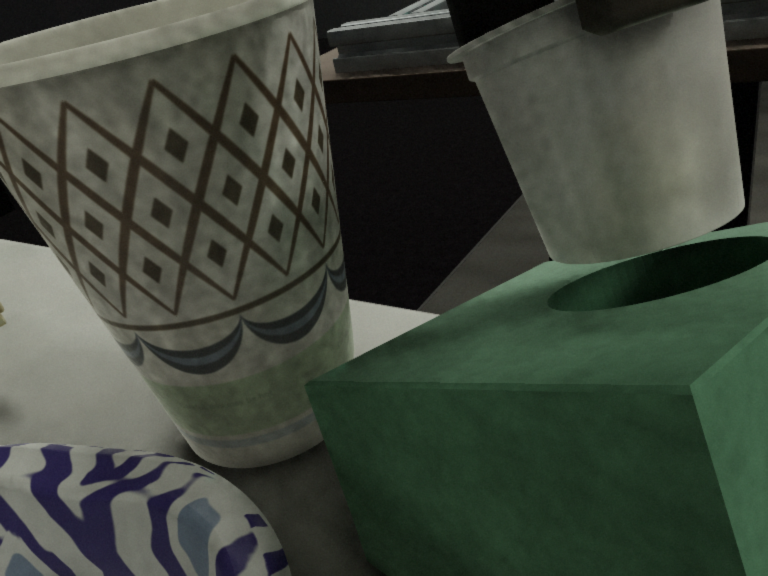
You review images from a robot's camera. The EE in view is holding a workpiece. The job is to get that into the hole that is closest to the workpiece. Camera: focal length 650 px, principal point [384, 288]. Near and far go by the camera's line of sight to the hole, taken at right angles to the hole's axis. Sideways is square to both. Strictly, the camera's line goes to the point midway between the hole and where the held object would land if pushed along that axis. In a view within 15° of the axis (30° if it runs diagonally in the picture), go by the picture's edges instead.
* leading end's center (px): [641, 229]
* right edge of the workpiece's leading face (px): [744, 200]
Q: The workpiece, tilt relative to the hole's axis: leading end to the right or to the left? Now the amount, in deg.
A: 1 degree left
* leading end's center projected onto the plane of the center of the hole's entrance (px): [653, 268]
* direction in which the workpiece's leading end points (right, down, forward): [0.35, 0.91, 0.21]
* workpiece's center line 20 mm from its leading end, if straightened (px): [612, 131]
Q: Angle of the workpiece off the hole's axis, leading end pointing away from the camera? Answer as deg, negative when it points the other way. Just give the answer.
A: 6
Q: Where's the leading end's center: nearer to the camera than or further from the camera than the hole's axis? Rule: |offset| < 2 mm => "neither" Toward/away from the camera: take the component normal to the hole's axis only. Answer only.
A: further
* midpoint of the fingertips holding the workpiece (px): [578, 64]
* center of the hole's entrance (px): [655, 272]
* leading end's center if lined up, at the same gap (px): [643, 231]
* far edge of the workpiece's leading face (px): [635, 209]
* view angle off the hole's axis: 78 degrees
